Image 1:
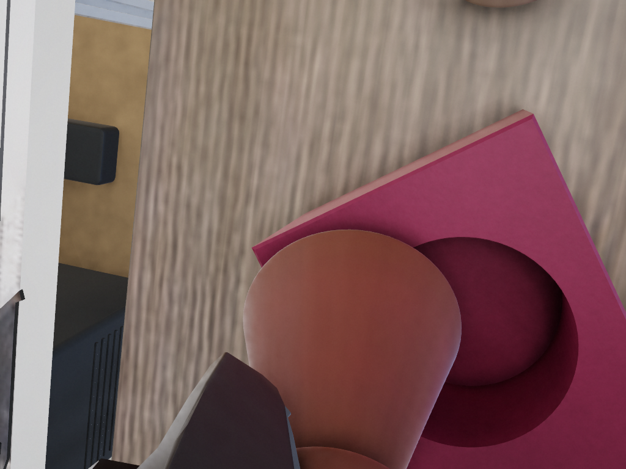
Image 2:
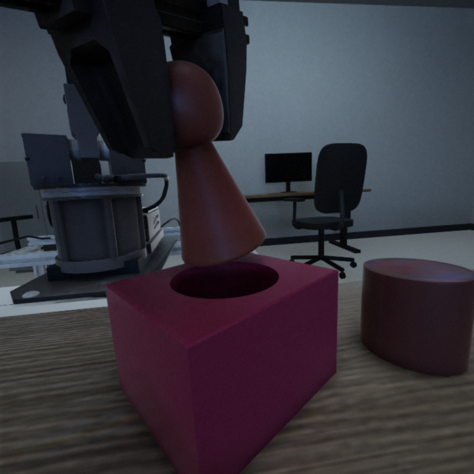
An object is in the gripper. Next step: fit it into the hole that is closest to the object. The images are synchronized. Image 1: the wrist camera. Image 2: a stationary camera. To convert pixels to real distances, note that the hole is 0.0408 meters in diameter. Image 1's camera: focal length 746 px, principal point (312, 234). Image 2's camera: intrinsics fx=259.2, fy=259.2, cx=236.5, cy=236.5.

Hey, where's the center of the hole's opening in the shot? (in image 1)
(462, 344)
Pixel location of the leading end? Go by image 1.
(351, 324)
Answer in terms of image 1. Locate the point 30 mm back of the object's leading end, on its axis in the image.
(338, 436)
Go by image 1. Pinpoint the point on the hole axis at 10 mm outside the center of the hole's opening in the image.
(460, 363)
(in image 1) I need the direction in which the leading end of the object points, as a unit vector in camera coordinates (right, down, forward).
[0.11, -0.43, 0.90]
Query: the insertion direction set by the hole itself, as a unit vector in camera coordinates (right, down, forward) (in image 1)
[0.23, -0.18, 0.96]
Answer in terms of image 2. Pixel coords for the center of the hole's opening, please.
(224, 276)
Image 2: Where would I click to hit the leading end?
(224, 245)
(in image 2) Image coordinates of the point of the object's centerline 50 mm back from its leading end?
(187, 129)
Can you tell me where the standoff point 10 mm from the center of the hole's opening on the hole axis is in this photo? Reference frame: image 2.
(223, 250)
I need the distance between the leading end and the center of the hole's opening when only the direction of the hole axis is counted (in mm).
7.8 mm
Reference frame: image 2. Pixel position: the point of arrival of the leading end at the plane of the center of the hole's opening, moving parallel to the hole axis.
(225, 262)
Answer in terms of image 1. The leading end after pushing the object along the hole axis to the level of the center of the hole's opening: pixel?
(358, 312)
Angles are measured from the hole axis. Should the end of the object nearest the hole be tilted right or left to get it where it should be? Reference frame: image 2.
left
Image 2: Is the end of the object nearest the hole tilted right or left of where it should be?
right
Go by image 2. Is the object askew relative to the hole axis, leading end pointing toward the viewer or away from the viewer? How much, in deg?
Away, 9.9 deg
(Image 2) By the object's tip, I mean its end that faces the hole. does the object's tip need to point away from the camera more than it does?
no
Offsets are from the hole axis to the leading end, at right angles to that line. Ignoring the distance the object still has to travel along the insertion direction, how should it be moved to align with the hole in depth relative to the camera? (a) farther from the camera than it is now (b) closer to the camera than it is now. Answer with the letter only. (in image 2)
b
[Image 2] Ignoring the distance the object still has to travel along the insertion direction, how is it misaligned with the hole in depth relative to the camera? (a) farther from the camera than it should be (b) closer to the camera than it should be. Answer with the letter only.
a
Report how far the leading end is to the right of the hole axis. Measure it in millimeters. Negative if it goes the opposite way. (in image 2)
0.6
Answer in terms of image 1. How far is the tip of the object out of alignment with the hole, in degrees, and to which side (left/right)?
10.6 degrees, left
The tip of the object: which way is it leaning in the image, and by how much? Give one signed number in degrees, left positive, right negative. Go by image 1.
10.6°
